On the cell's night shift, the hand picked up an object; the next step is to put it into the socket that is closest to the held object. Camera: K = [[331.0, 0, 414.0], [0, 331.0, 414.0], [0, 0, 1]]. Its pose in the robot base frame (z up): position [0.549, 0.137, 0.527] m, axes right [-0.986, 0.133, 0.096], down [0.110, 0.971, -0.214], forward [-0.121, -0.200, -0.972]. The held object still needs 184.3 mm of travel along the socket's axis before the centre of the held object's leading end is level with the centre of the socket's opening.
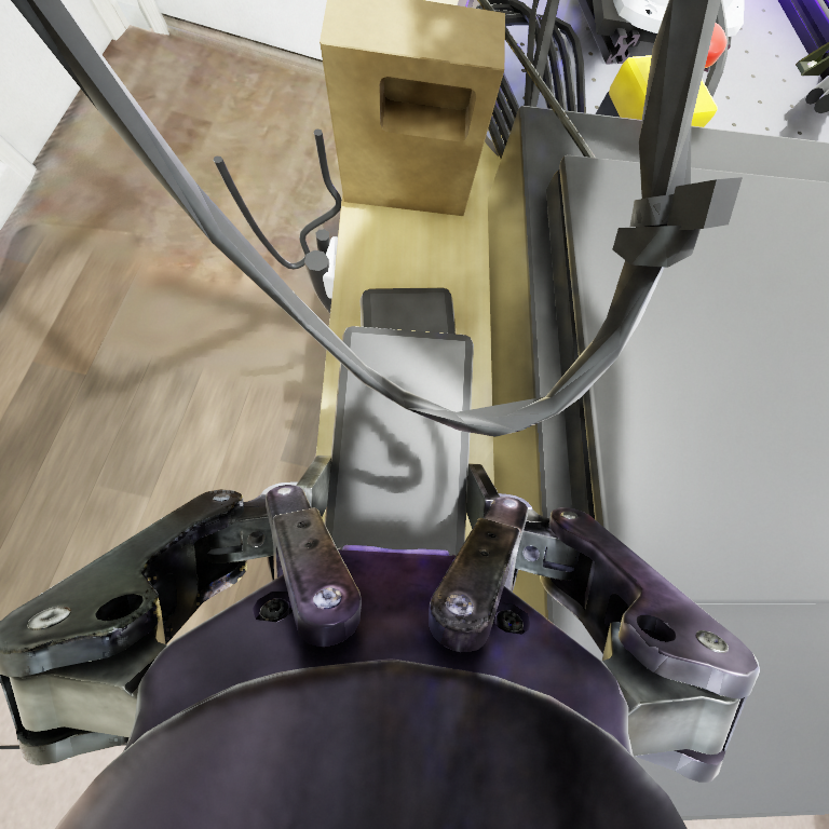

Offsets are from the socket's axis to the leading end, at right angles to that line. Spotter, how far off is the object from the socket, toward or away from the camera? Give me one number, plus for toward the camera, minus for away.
+19 mm
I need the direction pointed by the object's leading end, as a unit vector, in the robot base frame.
[-0.19, -0.98, 0.09]
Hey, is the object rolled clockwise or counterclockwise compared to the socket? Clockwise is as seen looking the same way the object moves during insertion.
Counterclockwise
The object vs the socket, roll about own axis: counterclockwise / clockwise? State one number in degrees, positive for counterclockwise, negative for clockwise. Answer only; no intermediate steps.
2
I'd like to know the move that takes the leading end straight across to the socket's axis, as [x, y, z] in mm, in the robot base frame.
[-1.0, 0.2, -19.2]
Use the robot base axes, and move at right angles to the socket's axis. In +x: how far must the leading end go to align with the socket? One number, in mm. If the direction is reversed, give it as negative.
-1
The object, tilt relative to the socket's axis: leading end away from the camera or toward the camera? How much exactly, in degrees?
Toward, 5 degrees
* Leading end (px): (408, 338)
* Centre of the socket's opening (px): (426, 111)
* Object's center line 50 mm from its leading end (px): (402, 432)
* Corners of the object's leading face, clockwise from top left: (345, 322), (472, 332), (461, 352), (354, 344)
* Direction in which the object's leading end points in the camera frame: [0.07, -0.99, 0.13]
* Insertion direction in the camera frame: [0.07, -0.97, 0.22]
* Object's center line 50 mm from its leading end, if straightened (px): (401, 431)
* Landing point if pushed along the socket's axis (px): (428, 79)
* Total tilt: 5 degrees
